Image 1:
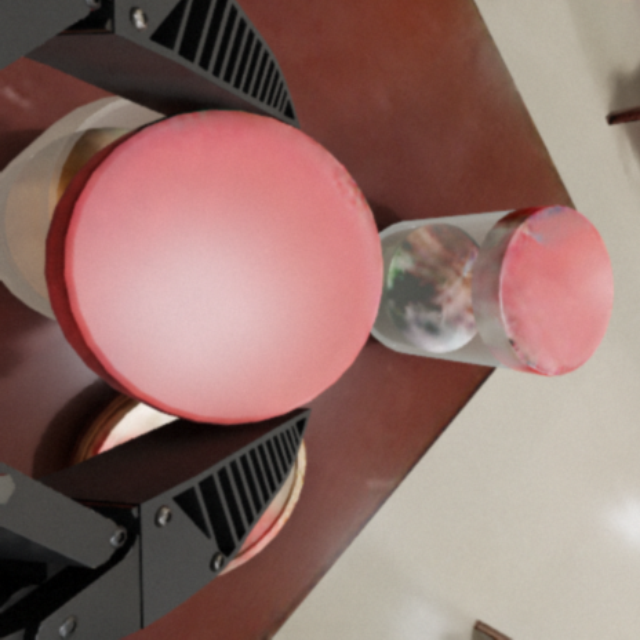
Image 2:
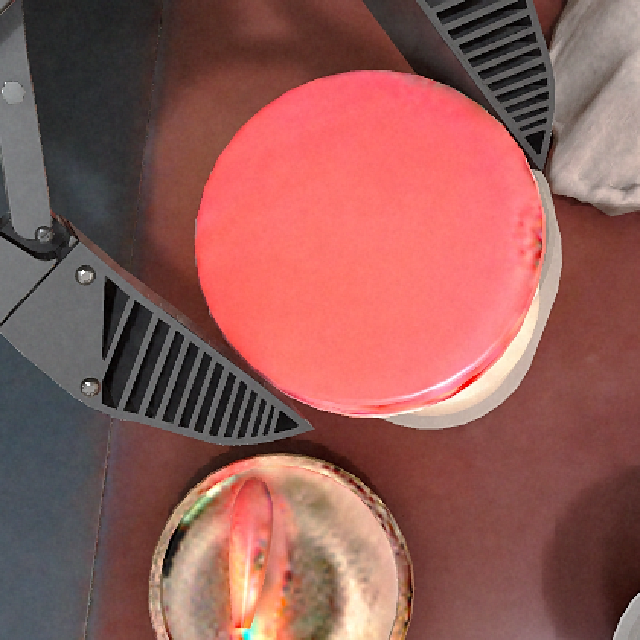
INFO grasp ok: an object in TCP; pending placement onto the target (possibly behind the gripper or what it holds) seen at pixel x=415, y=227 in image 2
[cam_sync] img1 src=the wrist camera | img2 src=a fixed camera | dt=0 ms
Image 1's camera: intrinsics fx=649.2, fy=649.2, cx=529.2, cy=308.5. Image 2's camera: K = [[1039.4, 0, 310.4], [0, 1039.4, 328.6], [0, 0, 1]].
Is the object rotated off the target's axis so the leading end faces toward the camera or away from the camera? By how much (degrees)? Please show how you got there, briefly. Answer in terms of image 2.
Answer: If it were straight, the object would be seen about 17° from end-on
It's seen about 16° from end-on
Its back end leans 17 - 16 = 1° toward the camera, so its leading end points away from the camera
=> away, 1°
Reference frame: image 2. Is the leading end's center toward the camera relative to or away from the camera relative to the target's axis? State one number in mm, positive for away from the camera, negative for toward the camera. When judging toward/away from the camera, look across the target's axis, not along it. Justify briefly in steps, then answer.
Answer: Image 2: leading end at (371, 252), target at (415, 227)
Image 1: leading end at (224, 268), target at (198, 216)
Let g be the gap along the axis, d the offset away from image 2's camera, and s the offset to the right in image 2
s ≈ -10.9 mm
In image 2 it looks -3.9 mm out along the axis: 0.31 g + 0.95 d + 0.07 s = -3.9
In image 1 it looks 2.2 mm out along the axis: 0.32 g - 0.61 d + 0.73 s = 2.2
Solving: g = 15.7 mm, d = -8.4 mm
=> -8.4
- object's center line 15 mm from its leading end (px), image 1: (250, 269)
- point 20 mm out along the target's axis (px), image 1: (227, 211)
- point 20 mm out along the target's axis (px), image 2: (411, 199)
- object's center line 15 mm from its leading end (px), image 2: (365, 233)
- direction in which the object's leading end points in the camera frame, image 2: [0.13, 0.19, 0.97]
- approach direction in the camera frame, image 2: [0.14, 0.21, 0.97]
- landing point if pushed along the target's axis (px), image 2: (376, 271)
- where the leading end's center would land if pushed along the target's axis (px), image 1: (202, 269)
